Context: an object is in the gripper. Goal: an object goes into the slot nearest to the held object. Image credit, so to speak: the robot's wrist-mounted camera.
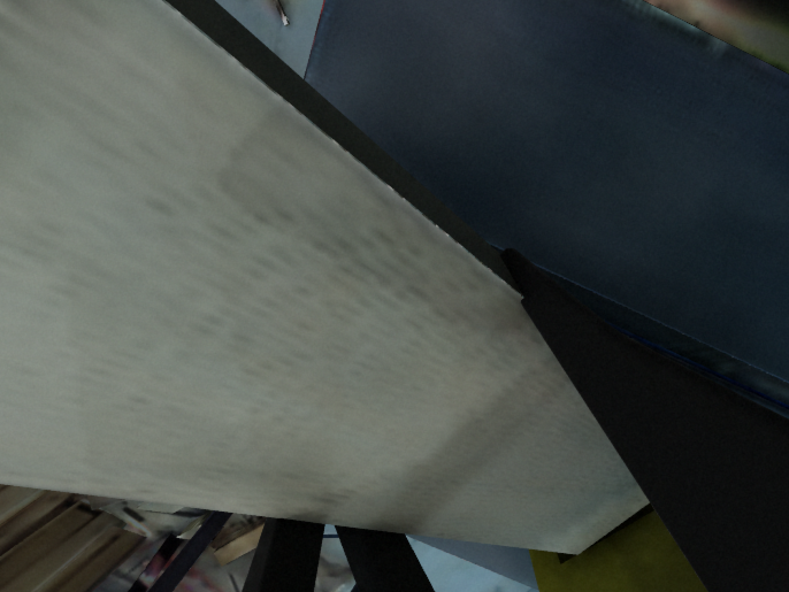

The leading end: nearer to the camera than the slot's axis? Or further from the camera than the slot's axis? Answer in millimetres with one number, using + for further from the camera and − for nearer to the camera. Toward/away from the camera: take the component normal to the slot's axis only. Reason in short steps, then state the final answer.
Leading end at (630, 483), slot at (616, 497)
Gap along the axis ≈ 5.1 mm
Pushed straight in, it lands at (636, 485)
Its miss has a component of 17.5 px nearer to the camera
Scale that way ≈ 2.72 px/mm
Offset = 17.5 / 2.72 = 6.4 mm
=> -6.4

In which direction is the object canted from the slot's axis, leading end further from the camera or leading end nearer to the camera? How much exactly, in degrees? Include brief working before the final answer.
Leading end at (630, 483)
50 mm back along its center line: (560, 452)
If it were straight, that would be at (559, 449)
The difference has a component of 1.4 px nearer to the camera
At about 3.04 px/mm, that's 1.4 / 3.04 = 0.5 mm
Its tail end leans asin(0.5 / 50) = 1° that way, so its leading end points further from the camera
=> Further, 1 degree

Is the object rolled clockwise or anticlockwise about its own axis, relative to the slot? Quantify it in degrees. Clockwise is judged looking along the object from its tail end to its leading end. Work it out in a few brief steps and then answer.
Across its leading end, its midline runs from (568, 530) to (697, 432)
Matched to the slot, that would run from (565, 522) to (702, 439)
So it's rolled about 5° anticlockwise
=> Anticlockwise, 5 degrees

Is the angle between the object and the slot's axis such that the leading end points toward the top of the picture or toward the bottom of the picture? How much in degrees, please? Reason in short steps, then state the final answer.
Leading end at (630, 483)
50 mm back along its center line: (560, 452)
If it were straight, that would be at (559, 449)
The difference has a component of 3.1 px toward the bottom of the picture
At about 3.77 px/mm, that's 3.1 / 3.77 = 0.8 mm
Its tail end leans asin(0.8 / 50) = 1° that way, so its leading end points toward the top of the picture
=> Up, 1 degree

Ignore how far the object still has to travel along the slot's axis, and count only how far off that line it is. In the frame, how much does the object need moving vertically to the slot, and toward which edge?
6.6 mm, toward the bottom edge

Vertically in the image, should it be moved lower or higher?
Lower
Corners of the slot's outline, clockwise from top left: (544, 511), (671, 431), (704, 481), (560, 564)
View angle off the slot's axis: 25 degrees
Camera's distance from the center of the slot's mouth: 17.0 cm
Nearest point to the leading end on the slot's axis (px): (610, 495)
